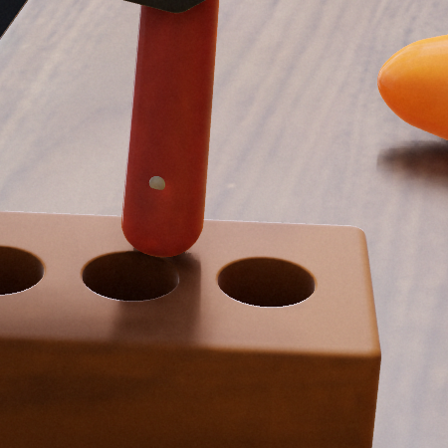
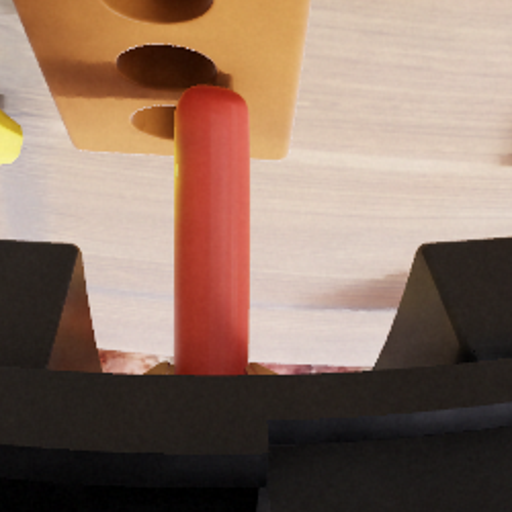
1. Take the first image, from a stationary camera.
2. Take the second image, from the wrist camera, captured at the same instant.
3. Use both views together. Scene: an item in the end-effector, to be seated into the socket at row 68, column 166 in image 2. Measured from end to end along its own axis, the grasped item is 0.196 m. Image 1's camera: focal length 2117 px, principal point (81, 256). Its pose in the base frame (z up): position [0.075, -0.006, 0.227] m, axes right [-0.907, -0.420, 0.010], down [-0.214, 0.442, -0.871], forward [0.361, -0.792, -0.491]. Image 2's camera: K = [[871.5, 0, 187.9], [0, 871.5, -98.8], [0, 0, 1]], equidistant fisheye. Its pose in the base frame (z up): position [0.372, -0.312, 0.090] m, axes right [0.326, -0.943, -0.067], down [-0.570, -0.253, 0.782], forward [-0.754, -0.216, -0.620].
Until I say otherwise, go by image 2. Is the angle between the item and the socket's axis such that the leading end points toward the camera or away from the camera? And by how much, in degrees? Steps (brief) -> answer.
If it were straight, the item would be seen about 64° from end-on
It's seen about 65° from end-on
Its rear end leans 65 - 64 = 1° away from the camera, so its leading end points toward the camera
So: 1° toward
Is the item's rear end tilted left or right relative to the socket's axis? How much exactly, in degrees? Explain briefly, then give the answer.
Leading end at (211, 91)
50 mm back along its center line: (190, 334)
If it were straight, that would be at (196, 334)
The difference has a component of 5.7 px left
At about 5.55 px/mm, that's 5.7 / 5.55 = 1.0 mm
Its rear end leans asin(1.0 / 50) = 1° that way, so its leading end points right
So: 1° left
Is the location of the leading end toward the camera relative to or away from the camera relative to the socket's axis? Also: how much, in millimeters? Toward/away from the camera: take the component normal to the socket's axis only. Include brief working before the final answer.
Image 2: leading end at (211, 91), socket at (166, 68)
Image 1: leading end at (160, 248), socket at (130, 276)
Let g be the gap along the axis, d the offset away from image 2's camera, and s the offset to the right in image 2
s ≈ 9.6 mm
In image 2 it looks 3.8 mm out along the axis: 0.89 g + 0.46 d - 0.01 s = 3.8
In image 1 it looks 6.1 mm across the axis (right is positive): 0.99 d + 0.1 s = 6.1
Solving: g = 1.7 mm, d = 5.2 mm
So: 5.2 mm away
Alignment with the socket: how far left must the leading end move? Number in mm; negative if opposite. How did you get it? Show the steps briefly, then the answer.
Leading end at (211, 91), socket at (166, 68)
Gap along the axis ≈ 1.7 mm
Pushed straight in, it lands at (212, 83)
Its miss has a component of 47.3 px right
Scale that way ≈ 4.95 px/mm
Offset = 47.3 / 4.95 = 9.6 mm
So: 9.6
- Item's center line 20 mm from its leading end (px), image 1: (165, 163)
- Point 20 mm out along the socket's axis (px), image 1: (132, 189)
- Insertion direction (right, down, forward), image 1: [-0.01, 0.87, 0.49]
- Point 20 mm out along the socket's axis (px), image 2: (157, 161)
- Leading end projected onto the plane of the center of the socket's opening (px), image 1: (160, 255)
